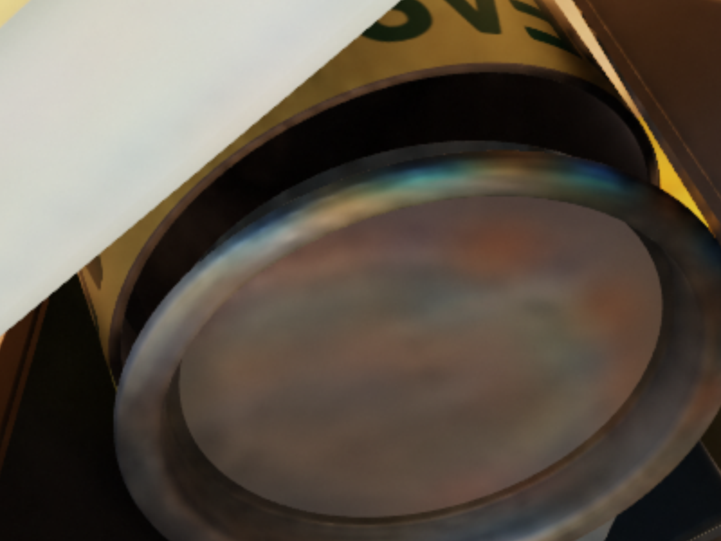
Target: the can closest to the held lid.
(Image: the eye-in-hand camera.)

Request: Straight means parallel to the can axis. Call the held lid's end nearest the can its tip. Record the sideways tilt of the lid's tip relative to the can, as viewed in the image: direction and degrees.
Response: Right, 7°

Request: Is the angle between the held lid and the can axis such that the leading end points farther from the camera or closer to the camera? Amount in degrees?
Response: farther, 8 degrees

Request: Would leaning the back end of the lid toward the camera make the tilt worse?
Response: Yes

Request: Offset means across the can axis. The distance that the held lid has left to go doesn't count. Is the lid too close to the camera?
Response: No.

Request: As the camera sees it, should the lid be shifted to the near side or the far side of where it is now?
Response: the near side

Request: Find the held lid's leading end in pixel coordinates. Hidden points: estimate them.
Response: (424, 353)

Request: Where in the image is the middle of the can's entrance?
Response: (400, 295)

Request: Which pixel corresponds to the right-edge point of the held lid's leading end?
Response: (676, 256)

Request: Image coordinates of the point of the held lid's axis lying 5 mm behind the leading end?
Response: (435, 386)

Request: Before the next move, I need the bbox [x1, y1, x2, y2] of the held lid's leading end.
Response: [151, 138, 678, 519]

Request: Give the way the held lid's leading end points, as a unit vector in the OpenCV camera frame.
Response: [-0.24, -0.71, 0.67]

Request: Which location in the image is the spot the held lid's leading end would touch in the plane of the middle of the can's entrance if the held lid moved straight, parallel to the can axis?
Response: (400, 305)
